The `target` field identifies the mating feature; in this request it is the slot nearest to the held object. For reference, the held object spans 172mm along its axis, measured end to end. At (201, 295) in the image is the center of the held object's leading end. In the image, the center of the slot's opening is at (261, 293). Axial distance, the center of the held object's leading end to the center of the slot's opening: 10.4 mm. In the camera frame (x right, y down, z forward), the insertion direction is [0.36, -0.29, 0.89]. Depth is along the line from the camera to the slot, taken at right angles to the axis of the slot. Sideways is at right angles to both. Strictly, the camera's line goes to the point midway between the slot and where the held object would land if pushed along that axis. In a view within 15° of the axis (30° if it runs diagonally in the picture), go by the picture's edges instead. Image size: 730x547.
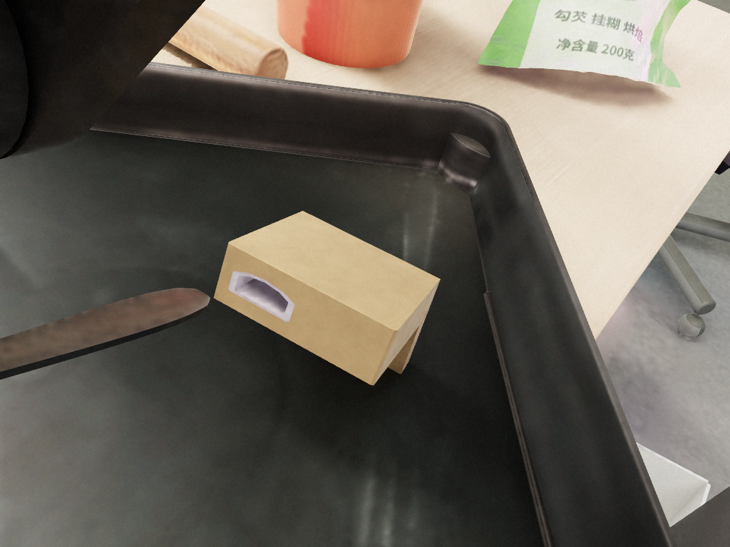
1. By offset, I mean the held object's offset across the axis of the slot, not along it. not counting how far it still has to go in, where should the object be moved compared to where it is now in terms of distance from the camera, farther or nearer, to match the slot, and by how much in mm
nearer, 7.9 mm
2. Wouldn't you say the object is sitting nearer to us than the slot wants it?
No
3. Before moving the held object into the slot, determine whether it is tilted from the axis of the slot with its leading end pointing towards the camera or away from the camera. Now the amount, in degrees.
away, 8.2°
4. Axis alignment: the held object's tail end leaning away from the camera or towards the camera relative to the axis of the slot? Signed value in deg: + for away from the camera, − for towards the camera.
-8.2
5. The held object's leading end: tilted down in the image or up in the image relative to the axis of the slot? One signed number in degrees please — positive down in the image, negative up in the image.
6.2
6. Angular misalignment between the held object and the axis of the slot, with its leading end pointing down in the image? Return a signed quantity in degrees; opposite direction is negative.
6.2
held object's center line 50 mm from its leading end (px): (23, 348)
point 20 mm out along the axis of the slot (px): (214, 322)
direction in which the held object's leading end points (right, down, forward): [0.30, -0.13, 0.95]
